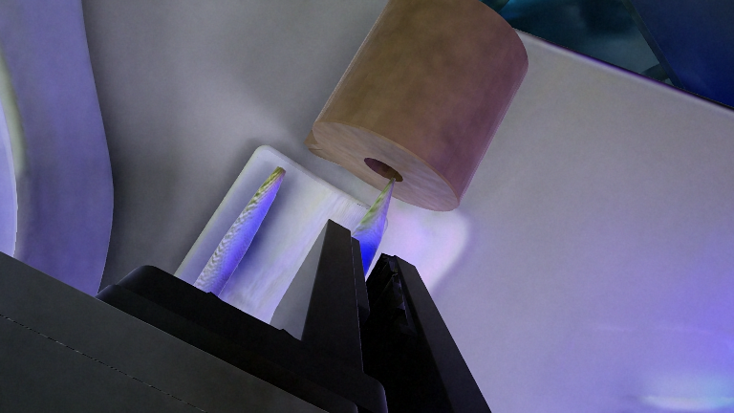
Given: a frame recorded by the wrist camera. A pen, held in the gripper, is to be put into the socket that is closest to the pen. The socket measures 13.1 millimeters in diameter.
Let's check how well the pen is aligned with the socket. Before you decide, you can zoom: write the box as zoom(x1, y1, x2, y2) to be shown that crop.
zoom(320, 130, 470, 280)
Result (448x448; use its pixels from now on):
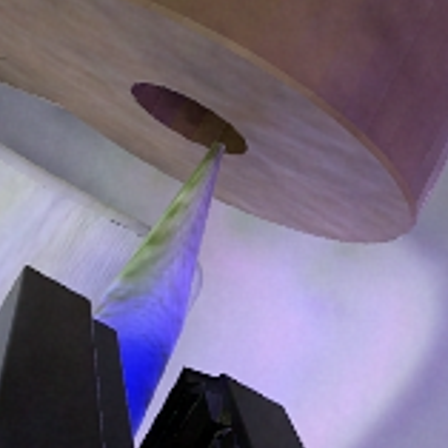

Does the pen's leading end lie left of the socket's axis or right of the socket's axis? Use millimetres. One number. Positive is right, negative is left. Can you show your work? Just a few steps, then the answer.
Leading end at [219, 145], socket at [188, 119]
Gap along the axis ≈ 0.9 mm
Pushed straight in, it lands at [223, 137]
Its miss has a component of 38.6 px right
Scale that way ≈ 10.0 px/mm
Offset = 38.6 / 10.0 = 3.9 mm
So: 3.9

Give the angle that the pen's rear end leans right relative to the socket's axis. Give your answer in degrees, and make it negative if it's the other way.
4

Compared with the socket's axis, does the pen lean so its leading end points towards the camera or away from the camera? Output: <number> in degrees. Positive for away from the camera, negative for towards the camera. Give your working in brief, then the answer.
If it were straight, the pen would be seen about 74° from end-on
It's seen about 59° from end-on
Its rear end leans 74 - 59 = 15° towards the camera, so its leading end points away from the camera
So: 15
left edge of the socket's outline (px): [130, 87]
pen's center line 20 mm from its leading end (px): [142, 311]
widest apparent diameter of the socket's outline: 132 px
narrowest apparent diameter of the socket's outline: 37 px
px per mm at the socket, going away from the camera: 2.8
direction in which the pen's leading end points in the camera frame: [0.38, -0.81, 0.45]
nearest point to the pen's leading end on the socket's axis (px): [184, 127]
